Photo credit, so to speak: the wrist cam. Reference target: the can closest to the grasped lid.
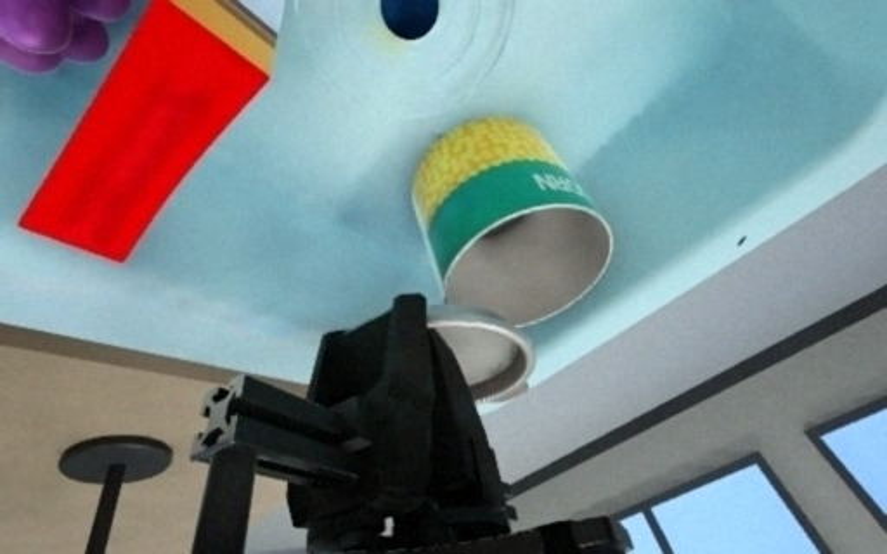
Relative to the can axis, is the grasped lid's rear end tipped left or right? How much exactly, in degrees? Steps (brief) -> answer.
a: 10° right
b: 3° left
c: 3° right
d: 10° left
Leading end at (439, 350)
10 mm back along its center line: (441, 377)
If it were straight, that would be at (446, 376)
The difference has a component of 5.2 px left
At about 3.06 px/mm, that's 5.2 / 3.06 = 1.7 mm
Its rear end leans asin(1.7 / 10) = 10° that way, so its leading end points right
Answer: d

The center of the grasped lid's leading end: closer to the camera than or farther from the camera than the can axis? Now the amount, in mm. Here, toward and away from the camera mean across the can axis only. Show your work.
Leading end at (439, 350), can at (528, 276)
Gap along the axis ≈ 10.2 mm
Pushed straight in, it lands at (432, 326)
Its miss has a component of 12.8 px farther from the camera
Scale that way ≈ 1.7 px/mm
Offset = 12.8 / 1.7 = 7.5 mm
Answer: farther, 7.5 mm
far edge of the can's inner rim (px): (538, 320)
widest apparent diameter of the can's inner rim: 176 px
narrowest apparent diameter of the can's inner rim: 103 px
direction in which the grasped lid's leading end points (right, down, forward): [-0.07, -0.77, 0.63]
